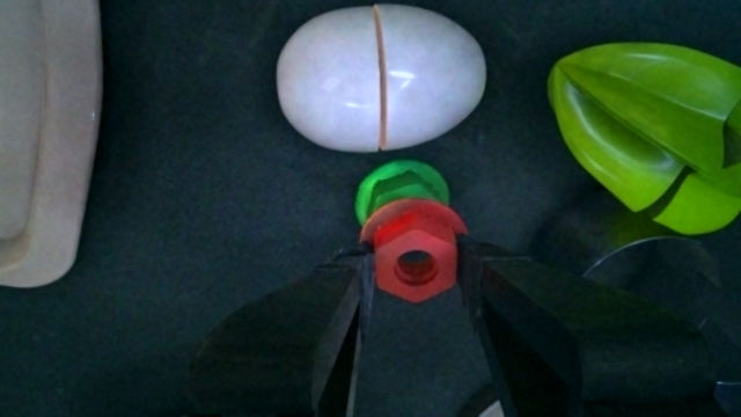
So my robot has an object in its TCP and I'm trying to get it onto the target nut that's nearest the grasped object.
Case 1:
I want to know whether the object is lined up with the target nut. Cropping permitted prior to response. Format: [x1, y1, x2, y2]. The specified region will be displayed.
[330, 110, 520, 300]
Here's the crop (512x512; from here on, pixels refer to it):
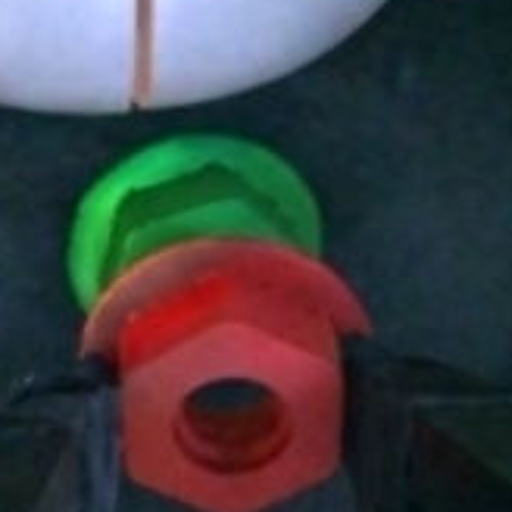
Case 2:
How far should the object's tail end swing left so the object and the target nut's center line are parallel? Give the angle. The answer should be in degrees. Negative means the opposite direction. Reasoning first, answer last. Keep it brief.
Leading end at (225, 360)
10 mm back along its center line: (230, 410)
If it were straight, that would be at (240, 407)
The difference has a component of 10.9 px left
At about 9.03 px/mm, that's 10.9 / 9.03 = 1.2 mm
Its tail end leans asin(1.2 / 10) = 7° that way, so its leading end points right
Answer: -7
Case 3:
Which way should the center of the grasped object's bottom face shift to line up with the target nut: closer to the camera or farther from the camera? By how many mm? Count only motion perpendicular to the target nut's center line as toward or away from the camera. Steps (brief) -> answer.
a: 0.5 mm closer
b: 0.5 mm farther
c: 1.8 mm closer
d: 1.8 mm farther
Leading end at (225, 360), target nut at (208, 296)
Gap along the axis ≈ 12.0 mm
Pushed straight on, it lands at (209, 309)
Its miss has a component of 12.2 px farther from the camera
Scale that way ≈ 6.83 px/mm
Offset = 12.2 / 6.83 = 1.8 mm
Answer: c
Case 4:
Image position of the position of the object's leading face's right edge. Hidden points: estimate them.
(369, 324)
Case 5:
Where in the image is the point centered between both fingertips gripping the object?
(225, 377)
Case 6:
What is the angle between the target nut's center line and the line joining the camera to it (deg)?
31
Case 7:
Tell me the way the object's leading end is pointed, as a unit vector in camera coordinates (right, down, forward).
[0.02, -0.50, 0.87]
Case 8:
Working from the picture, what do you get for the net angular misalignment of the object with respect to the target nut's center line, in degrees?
7
